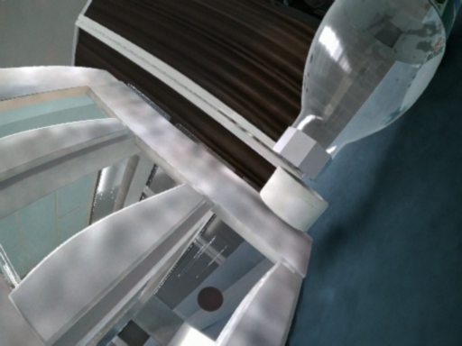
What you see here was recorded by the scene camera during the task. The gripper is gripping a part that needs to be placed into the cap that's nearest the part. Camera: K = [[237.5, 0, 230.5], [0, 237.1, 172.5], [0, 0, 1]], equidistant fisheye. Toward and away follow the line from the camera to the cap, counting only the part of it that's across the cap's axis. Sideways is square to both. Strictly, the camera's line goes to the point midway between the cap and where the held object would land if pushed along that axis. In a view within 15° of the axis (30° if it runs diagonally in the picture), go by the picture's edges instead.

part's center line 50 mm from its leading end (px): (351, 87)
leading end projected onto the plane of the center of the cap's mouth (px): (288, 173)
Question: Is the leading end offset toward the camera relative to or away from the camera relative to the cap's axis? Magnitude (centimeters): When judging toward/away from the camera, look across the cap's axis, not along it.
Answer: Unclear from this view: somewhere between 1.50 cm toward and 1.20 cm away. I'd look again from closer, or from another side.
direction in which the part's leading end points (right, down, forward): [-0.60, 0.78, 0.15]
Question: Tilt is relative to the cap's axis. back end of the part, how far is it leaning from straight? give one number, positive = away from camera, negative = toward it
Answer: +4°
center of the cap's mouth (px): (304, 185)
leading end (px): (294, 166)
